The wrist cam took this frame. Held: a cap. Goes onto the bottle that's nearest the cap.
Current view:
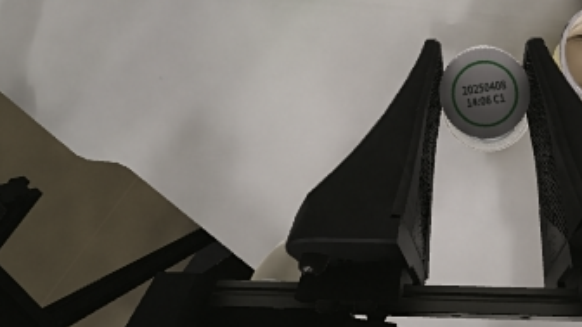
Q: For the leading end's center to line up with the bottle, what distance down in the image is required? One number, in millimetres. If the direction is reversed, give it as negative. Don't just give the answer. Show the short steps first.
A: Leading end at (483,86), bottle at (487,110)
Gap along the axis ≈ 19.4 mm
Pushed straight on, it lands at (483,86)
Its miss has a component of 23.9 px up in the image
Scale that way ≈ 2.37 px/mm
Offset = 23.9 / 2.37 = 10.1 mm
Answer: +10.1
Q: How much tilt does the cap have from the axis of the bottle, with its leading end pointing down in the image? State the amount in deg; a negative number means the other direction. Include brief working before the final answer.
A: Leading end at (483,86)
10 mm back along its center line: (484,91)
If it were straight, that would be at (483,87)
The difference has a component of 4.4 px down in the image
At about 2.94 px/mm, that's 4.4 / 2.94 = 1.5 mm
Its rear end leans asin(1.5 / 10) = 9° that way, so its leading end points up in the image
Answer: -9
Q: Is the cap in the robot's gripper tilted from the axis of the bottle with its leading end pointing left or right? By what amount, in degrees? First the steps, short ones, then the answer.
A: Leading end at (483,86)
10 mm back along its center line: (484,91)
If it were straight, that would be at (483,87)
The difference has a component of 0.8 px right
At about 2.91 px/mm, that's 0.8 / 2.91 = 0.3 mm
Its rear end leans asin(0.3 / 10) = 2° that way, so its leading end points left
Answer: 2° left
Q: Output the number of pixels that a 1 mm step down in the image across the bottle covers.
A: 2.4
